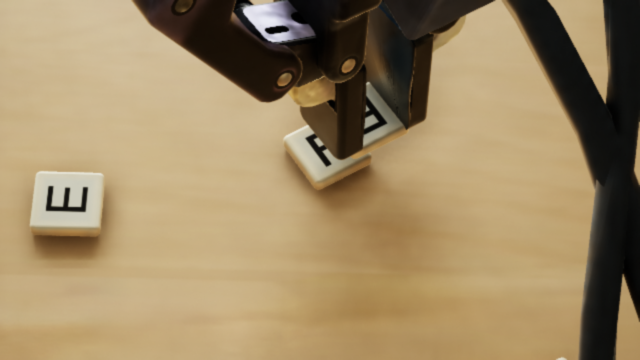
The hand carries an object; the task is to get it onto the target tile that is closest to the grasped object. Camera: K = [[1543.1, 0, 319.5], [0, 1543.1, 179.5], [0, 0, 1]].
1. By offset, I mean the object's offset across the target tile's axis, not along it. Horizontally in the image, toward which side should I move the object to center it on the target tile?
The left.

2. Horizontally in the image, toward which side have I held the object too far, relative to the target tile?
The right.

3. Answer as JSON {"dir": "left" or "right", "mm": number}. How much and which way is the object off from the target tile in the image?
{"dir": "right", "mm": 9}

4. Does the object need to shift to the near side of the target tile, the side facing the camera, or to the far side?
near

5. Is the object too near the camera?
No
